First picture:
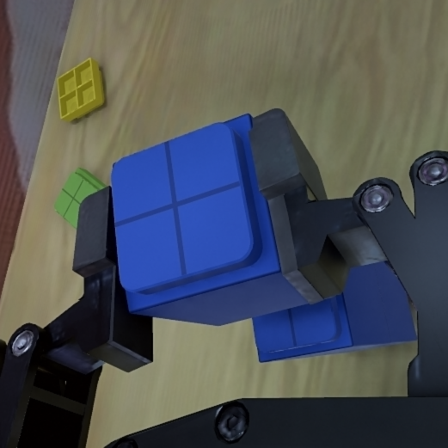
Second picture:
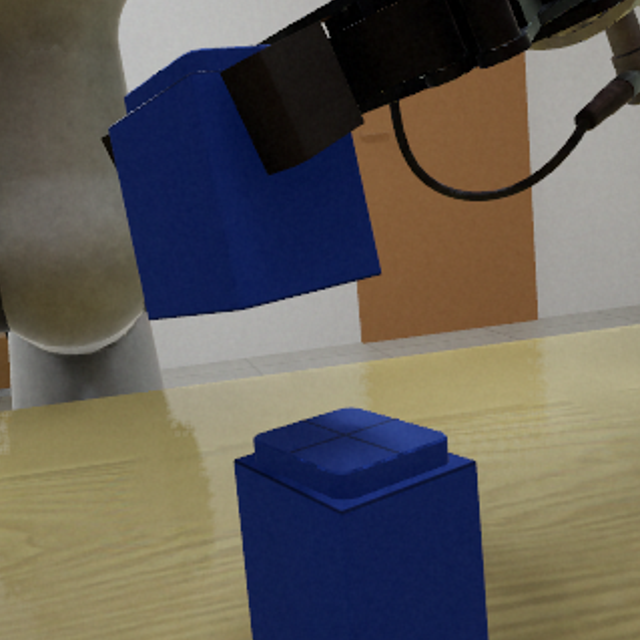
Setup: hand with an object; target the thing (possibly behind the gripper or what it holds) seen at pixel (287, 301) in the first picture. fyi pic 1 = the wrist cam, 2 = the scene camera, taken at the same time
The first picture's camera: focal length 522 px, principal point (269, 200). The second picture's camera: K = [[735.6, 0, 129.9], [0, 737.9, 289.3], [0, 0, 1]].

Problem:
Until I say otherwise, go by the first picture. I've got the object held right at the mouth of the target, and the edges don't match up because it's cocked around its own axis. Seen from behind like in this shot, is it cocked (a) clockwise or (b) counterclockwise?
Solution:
b

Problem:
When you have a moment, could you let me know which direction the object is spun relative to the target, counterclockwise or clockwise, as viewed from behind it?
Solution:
Counterclockwise

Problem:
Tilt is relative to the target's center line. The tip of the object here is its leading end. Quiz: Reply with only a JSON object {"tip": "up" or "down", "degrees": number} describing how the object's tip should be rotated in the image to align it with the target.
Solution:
{"tip": "up", "degrees": 5}

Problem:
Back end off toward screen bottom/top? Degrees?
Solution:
Toward screen top, 5°

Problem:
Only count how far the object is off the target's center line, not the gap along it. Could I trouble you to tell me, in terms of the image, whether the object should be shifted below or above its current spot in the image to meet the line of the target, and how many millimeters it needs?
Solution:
Below, 12.6 mm

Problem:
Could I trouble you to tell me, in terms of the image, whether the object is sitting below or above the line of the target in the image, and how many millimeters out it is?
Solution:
Above, 12.6 mm

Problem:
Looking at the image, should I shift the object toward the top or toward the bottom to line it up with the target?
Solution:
Shift it toward the bottom of the image.

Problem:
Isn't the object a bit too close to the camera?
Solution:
Yes

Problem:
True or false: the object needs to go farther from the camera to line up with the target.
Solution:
True

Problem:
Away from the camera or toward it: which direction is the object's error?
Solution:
Toward the camera.

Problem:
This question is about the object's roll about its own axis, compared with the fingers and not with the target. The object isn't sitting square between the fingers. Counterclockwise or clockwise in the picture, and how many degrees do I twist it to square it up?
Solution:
Counterclockwise, 6°

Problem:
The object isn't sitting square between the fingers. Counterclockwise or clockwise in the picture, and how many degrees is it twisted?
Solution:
Clockwise, 6°

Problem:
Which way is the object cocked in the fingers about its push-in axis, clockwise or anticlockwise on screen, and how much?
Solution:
clockwise, 6°

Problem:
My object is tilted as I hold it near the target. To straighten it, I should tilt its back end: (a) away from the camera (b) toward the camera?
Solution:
a
